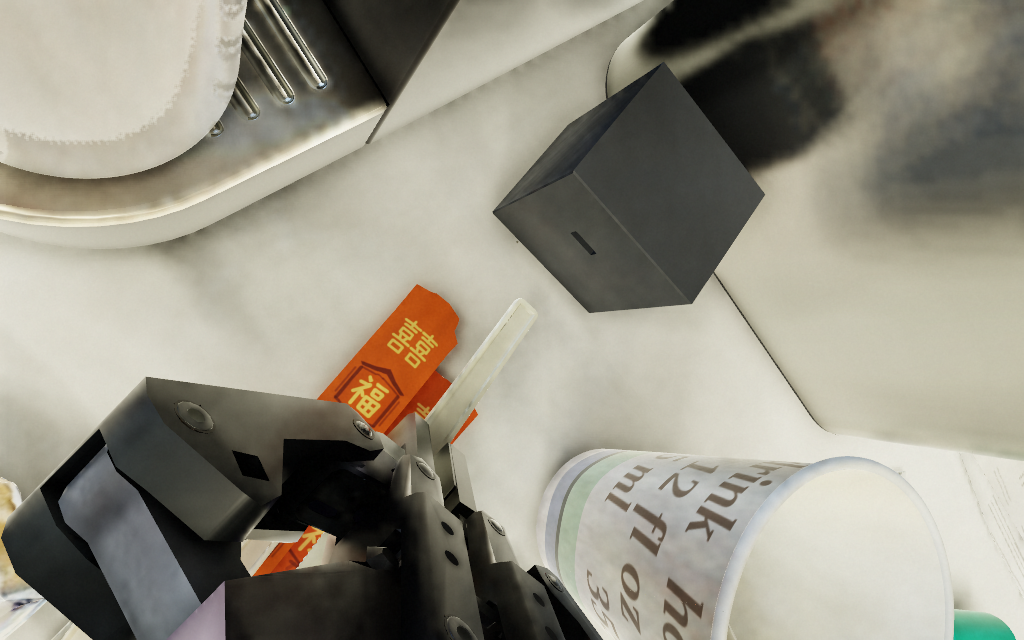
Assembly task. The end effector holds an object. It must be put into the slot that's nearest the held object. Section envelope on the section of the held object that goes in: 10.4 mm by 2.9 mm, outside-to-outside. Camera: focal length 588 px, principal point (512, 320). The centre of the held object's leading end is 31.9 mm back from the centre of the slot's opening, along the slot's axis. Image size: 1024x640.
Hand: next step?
Shift the object 2 mm to the right. Then guide it straight in.
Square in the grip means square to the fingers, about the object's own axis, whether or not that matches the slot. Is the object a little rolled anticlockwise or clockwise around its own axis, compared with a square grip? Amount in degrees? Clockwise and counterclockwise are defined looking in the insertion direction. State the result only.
0°
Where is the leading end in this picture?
(528, 305)
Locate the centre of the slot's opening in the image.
(583, 243)
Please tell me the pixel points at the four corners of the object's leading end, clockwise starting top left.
(516, 297), (520, 296), (540, 314), (536, 314)
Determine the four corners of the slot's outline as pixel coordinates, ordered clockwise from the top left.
(570, 232), (576, 230), (597, 253), (590, 255)
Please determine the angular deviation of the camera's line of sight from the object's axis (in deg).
69°
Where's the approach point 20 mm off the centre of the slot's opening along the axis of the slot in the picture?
(551, 283)
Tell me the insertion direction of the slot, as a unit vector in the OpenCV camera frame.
[0.59, -0.75, 0.31]
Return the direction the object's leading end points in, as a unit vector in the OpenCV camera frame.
[0.56, -0.77, 0.32]
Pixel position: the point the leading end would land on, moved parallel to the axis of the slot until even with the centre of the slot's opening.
(580, 239)
